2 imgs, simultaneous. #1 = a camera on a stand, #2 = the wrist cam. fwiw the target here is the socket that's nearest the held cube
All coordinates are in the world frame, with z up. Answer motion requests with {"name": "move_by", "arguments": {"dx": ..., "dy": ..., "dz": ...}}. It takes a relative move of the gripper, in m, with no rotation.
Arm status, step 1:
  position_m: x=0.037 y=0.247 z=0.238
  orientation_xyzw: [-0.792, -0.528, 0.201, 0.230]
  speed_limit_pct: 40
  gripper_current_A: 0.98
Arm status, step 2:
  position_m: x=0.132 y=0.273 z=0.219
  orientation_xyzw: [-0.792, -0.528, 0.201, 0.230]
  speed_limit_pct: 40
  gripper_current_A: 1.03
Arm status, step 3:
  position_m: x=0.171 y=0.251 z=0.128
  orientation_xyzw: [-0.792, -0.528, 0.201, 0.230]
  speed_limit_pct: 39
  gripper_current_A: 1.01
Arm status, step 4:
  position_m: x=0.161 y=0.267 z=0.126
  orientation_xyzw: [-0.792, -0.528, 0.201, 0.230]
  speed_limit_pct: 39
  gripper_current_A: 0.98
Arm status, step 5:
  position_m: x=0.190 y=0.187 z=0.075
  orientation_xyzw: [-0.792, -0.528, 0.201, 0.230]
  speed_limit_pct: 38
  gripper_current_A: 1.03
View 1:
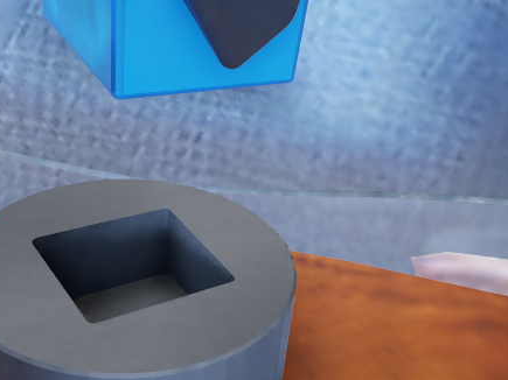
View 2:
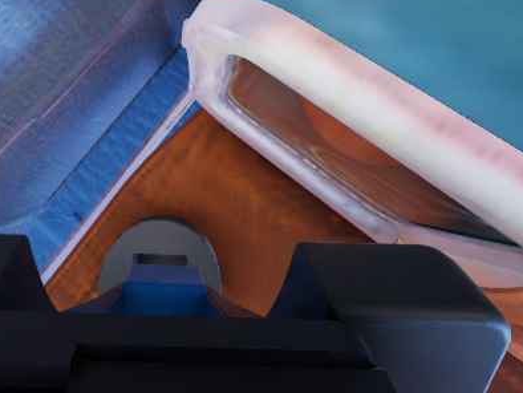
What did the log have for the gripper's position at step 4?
x=0.161 y=0.267 z=0.126
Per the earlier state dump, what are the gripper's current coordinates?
x=0.190 y=0.187 z=0.075
